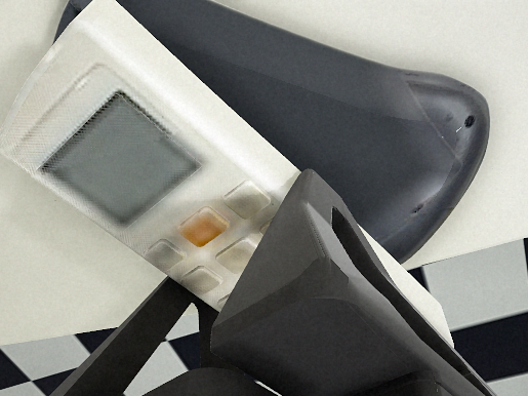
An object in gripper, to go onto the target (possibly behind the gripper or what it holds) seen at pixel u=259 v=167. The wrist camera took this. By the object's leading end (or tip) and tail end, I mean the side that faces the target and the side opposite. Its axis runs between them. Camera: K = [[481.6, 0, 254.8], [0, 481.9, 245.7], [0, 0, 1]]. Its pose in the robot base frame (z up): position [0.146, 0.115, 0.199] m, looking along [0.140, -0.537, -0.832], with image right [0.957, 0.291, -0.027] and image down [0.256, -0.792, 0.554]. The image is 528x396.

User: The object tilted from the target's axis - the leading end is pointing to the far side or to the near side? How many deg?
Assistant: 8.1° to the near side
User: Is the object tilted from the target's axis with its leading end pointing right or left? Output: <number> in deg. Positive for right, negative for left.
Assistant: 0.4
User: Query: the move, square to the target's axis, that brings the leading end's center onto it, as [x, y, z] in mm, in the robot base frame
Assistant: [-2.9, 11.2, 0.0]
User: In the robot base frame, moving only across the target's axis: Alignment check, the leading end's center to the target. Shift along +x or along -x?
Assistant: -x
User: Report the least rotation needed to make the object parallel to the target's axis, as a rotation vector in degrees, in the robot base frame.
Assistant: [-8, -2, 0]
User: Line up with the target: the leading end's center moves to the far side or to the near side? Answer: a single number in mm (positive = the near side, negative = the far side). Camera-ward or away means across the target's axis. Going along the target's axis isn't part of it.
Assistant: 11.6
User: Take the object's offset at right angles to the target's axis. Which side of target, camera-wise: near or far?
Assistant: Far.
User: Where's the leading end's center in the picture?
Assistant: (256, 222)
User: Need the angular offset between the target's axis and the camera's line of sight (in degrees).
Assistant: 24.3
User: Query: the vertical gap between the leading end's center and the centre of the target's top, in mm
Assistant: 14.6
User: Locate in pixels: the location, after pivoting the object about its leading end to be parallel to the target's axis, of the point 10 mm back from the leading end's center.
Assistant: (256, 240)
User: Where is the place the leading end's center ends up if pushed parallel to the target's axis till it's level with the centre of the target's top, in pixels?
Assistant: (258, 199)
